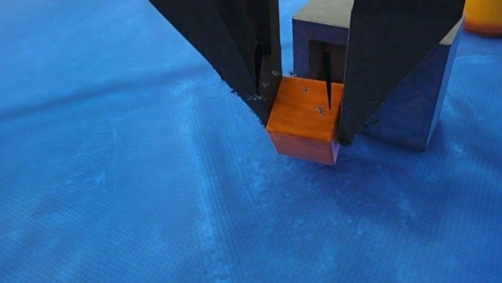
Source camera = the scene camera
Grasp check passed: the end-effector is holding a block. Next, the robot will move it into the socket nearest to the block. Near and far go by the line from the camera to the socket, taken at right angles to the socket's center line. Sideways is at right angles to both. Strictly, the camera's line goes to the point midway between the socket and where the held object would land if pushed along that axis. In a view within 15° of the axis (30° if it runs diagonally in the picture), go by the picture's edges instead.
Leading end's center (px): (316, 95)
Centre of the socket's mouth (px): (336, 71)
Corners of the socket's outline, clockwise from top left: (308, 38), (368, 50), (362, 102), (308, 89)
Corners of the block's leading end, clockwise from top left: (282, 74), (346, 83), (348, 113), (292, 104)
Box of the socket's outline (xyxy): [308, 38, 368, 102]
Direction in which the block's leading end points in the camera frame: [0.30, -0.90, 0.32]
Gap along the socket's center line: 20.1 mm
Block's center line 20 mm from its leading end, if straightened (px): (294, 122)
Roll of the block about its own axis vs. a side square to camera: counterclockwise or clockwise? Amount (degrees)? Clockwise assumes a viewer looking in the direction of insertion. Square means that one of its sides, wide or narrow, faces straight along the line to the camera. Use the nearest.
Counterclockwise, 13°
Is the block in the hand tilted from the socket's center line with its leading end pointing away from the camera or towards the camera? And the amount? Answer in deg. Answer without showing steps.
Towards, 19°
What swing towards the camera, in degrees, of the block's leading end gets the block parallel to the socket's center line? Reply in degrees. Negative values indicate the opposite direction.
-19
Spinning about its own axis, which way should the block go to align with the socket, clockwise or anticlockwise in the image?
It should go anticlockwise.
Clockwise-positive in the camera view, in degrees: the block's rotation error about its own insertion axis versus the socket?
3°
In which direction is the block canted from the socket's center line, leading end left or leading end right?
Left
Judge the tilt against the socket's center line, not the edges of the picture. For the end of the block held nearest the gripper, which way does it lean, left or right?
right
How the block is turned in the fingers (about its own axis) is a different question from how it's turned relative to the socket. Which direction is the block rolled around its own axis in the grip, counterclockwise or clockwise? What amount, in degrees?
0°
